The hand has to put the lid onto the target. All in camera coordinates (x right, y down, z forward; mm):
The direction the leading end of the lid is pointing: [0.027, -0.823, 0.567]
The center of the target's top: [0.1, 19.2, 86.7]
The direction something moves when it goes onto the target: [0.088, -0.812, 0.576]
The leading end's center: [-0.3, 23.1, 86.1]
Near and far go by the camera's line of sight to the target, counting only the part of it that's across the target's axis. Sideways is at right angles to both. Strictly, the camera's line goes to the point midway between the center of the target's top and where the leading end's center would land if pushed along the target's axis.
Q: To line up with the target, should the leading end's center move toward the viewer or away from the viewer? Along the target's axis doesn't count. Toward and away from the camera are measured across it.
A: toward
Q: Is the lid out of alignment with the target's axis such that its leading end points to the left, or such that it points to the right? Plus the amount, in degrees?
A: left, 3.5°
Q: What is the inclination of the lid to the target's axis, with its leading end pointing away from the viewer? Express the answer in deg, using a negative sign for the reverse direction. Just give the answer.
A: -0.7
